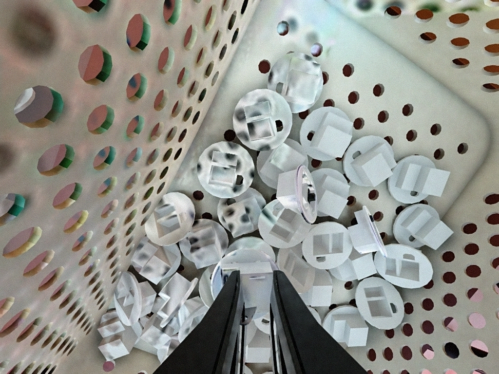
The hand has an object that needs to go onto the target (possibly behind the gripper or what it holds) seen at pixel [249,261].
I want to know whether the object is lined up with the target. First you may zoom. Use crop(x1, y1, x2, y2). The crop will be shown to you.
crop(170, 174, 370, 374)
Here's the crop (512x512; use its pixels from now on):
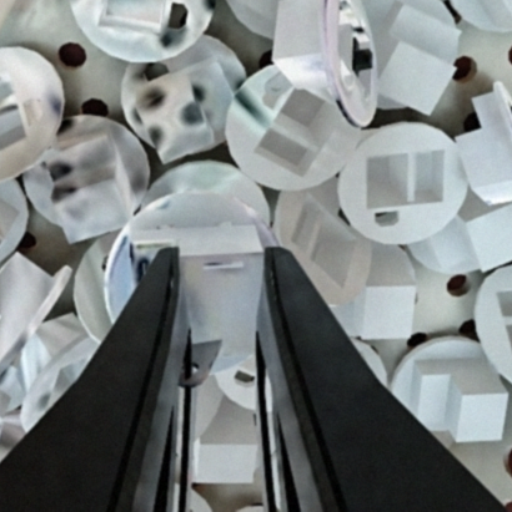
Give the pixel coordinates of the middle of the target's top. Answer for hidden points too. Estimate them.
(204, 224)
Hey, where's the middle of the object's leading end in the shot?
(196, 278)
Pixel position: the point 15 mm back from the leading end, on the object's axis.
(199, 315)
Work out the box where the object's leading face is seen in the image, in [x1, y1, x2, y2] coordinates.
[107, 189, 283, 367]
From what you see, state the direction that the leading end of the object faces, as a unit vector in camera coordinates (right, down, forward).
[-0.05, 0.03, 1.00]
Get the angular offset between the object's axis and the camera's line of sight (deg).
22
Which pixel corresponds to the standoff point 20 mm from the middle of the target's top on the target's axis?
(210, 275)
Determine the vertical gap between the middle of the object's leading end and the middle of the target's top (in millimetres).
34.9
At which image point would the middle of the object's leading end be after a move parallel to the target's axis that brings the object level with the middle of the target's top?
(189, 187)
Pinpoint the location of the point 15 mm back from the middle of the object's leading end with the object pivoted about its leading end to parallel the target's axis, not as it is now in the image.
(200, 337)
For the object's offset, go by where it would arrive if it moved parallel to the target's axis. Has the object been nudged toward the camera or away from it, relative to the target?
Toward it
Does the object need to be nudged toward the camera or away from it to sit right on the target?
Away from it
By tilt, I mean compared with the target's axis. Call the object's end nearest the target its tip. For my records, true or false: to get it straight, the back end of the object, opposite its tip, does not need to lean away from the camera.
False
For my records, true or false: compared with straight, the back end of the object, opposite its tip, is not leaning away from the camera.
True
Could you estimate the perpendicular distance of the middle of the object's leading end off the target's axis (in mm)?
11.0
